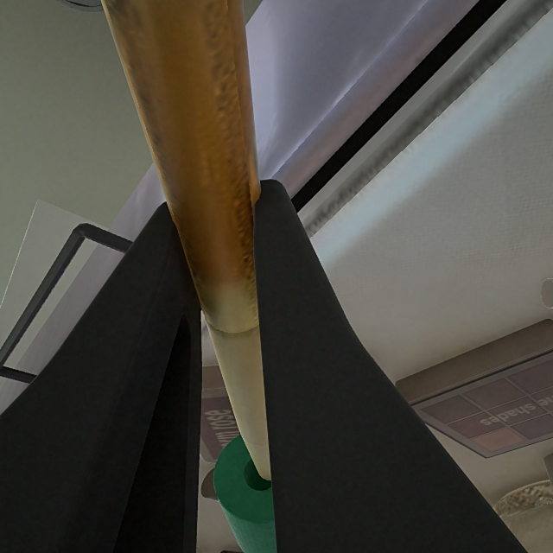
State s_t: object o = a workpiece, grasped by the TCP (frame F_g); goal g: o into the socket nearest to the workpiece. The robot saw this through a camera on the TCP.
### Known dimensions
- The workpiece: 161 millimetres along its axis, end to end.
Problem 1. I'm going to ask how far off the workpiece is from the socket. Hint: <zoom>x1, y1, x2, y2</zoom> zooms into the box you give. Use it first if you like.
<zoom>190, 353, 390, 553</zoom>
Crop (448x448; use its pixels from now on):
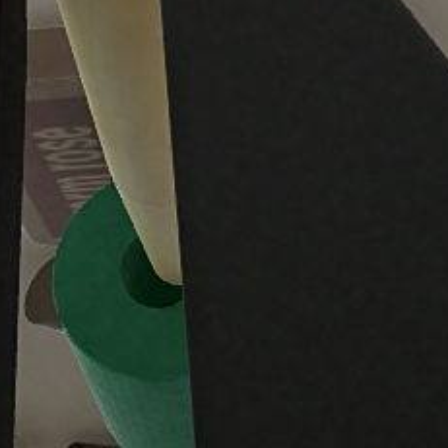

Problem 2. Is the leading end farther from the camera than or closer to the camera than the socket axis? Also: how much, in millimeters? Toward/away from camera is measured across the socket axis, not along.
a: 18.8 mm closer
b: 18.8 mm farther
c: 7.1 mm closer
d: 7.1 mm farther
c

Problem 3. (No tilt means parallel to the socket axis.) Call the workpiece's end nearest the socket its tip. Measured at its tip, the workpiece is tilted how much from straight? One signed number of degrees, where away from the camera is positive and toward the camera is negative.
+5°
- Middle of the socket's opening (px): [158, 268]
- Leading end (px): [181, 257]
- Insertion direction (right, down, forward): [0.08, 0.65, 0.76]
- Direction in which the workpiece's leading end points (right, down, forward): [0.07, 0.59, 0.81]
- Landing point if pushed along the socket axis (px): [194, 313]
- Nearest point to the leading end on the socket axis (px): [143, 210]
